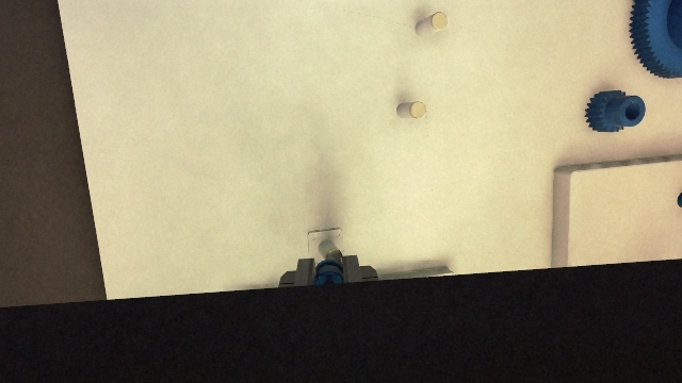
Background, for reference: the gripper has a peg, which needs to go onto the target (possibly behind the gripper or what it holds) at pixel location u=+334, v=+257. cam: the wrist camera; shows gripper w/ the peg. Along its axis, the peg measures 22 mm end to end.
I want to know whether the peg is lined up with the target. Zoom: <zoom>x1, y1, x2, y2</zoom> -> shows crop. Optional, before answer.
<zoom>270, 250, 380, 360</zoom>
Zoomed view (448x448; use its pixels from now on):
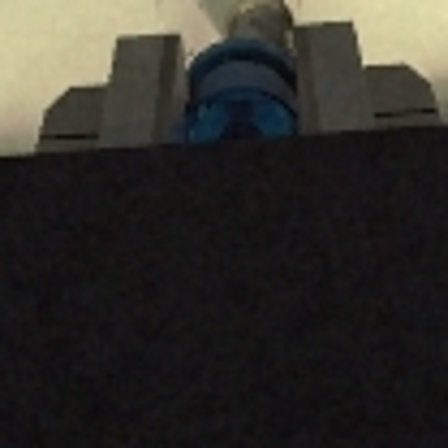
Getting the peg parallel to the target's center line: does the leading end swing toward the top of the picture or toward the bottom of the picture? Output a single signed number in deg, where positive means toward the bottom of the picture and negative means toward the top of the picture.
1
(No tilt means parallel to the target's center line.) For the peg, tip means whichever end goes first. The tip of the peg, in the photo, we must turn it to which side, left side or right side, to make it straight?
left
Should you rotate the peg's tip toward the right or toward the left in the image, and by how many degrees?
Toward the left, 13°
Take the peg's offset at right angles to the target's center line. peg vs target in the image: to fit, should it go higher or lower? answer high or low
high
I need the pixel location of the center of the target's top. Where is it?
[260, 31]
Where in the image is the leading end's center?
[243, 94]
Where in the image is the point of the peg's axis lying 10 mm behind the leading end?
[242, 130]
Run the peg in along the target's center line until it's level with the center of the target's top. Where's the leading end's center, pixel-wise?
[237, 85]
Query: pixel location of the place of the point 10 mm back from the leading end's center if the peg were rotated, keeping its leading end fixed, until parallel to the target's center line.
[263, 127]
